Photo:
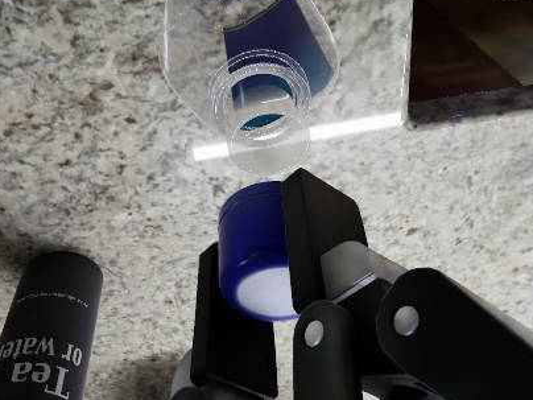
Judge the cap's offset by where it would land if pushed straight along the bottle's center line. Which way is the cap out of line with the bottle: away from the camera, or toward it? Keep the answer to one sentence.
It is out of line away from the camera.

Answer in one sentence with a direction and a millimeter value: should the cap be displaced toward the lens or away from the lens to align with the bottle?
It should be displaced 13 mm toward the lens.

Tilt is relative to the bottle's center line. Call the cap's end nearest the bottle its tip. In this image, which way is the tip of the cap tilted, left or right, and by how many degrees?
Right, 4 degrees

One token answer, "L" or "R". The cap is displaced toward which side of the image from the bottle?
L

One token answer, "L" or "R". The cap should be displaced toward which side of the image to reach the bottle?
R
